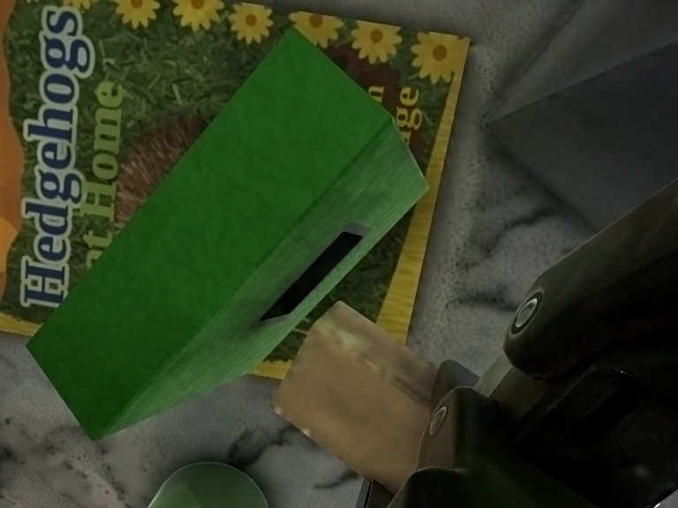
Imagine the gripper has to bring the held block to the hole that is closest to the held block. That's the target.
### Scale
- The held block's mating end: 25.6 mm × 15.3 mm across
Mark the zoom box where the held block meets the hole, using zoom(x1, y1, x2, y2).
zoom(110, 118, 500, 508)
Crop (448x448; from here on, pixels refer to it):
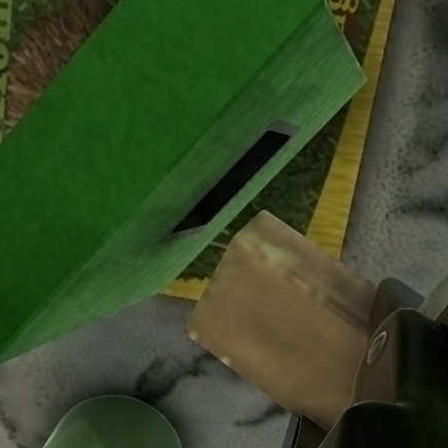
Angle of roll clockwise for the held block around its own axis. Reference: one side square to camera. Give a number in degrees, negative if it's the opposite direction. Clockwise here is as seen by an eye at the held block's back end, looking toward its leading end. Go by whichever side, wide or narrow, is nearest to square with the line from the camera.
-35
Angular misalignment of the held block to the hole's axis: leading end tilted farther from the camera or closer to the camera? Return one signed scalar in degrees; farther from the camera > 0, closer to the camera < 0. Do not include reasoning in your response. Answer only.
0
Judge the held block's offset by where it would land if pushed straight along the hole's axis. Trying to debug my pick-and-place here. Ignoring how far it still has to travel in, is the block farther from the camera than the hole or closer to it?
Closer
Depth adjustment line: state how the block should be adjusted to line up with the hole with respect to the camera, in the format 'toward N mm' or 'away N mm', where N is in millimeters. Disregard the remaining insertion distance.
away 5 mm
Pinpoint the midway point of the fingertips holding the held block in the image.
(382, 376)
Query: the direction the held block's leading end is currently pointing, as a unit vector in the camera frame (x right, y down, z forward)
[-0.83, -0.53, 0.19]
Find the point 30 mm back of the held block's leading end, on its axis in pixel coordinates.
(353, 358)
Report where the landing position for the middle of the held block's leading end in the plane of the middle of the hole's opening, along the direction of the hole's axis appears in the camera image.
(182, 222)
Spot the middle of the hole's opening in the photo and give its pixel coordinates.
(234, 182)
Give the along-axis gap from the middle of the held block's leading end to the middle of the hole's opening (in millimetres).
13 mm
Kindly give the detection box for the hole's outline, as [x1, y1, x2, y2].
[169, 129, 291, 233]
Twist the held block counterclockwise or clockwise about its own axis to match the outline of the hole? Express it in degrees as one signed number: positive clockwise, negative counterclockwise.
15
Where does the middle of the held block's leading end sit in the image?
(222, 268)
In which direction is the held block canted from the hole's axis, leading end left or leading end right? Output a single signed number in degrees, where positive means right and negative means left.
-14
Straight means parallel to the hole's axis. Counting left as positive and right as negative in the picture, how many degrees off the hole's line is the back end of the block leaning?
-14°
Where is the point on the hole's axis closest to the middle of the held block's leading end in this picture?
(273, 224)
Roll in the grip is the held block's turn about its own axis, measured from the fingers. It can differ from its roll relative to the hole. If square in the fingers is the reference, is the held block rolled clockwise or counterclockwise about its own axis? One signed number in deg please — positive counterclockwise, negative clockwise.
15
